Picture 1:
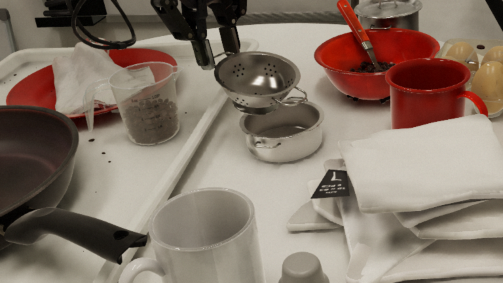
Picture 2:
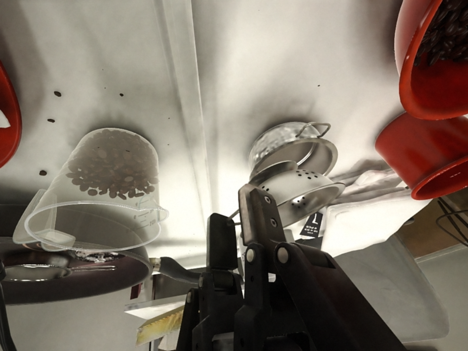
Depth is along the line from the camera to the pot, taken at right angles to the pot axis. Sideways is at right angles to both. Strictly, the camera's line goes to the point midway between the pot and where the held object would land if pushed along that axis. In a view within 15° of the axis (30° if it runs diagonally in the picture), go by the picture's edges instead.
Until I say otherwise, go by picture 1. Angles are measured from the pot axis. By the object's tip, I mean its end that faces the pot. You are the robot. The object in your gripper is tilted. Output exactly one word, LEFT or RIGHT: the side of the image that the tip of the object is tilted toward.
LEFT
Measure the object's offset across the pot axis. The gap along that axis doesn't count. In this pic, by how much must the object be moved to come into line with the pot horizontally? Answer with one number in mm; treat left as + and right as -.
-27.6 mm
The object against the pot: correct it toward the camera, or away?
toward the camera
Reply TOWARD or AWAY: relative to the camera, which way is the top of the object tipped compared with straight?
TOWARD
